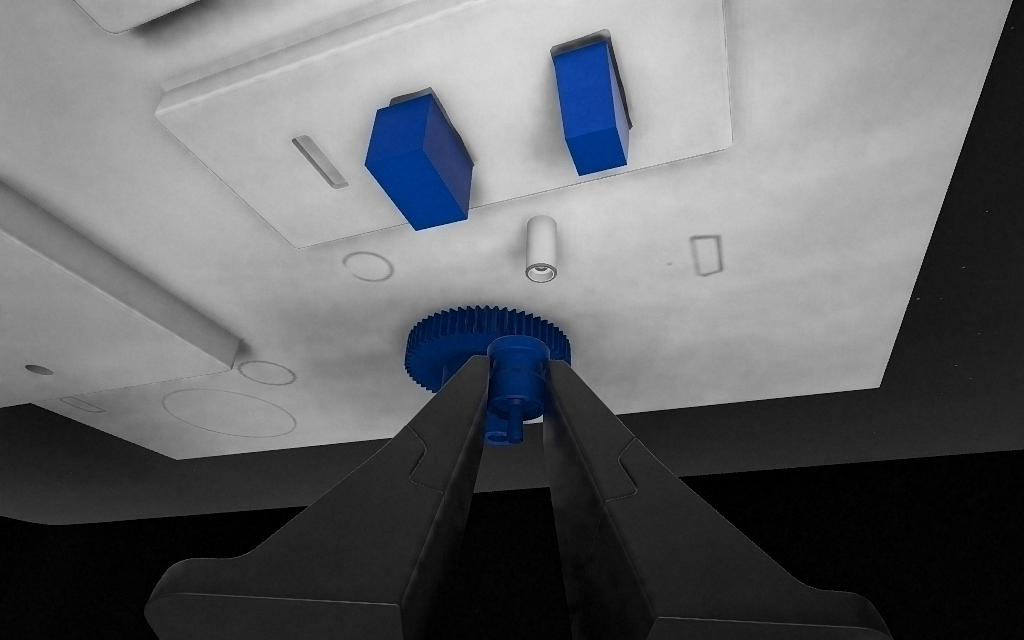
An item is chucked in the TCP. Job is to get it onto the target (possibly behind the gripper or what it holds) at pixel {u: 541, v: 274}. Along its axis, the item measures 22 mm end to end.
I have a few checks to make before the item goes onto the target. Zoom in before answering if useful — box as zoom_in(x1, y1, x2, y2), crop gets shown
zoom_in(380, 170, 720, 510)
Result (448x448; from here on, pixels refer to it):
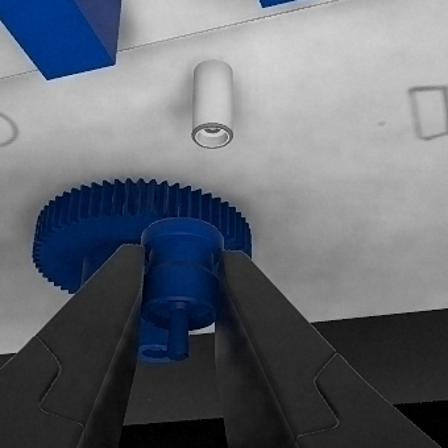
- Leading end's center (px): (182, 237)
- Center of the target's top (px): (212, 137)
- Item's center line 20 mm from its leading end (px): (178, 343)
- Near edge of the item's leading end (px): (182, 215)
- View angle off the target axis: 54°
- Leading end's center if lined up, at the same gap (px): (210, 255)
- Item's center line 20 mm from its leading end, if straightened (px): (178, 344)
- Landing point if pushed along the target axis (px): (186, 116)
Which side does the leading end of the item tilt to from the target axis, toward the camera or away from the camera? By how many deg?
Away, 1°
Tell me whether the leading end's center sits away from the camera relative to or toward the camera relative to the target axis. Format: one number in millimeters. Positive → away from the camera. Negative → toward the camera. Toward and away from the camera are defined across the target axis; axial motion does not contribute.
-6.7
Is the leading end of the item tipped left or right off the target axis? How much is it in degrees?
0°
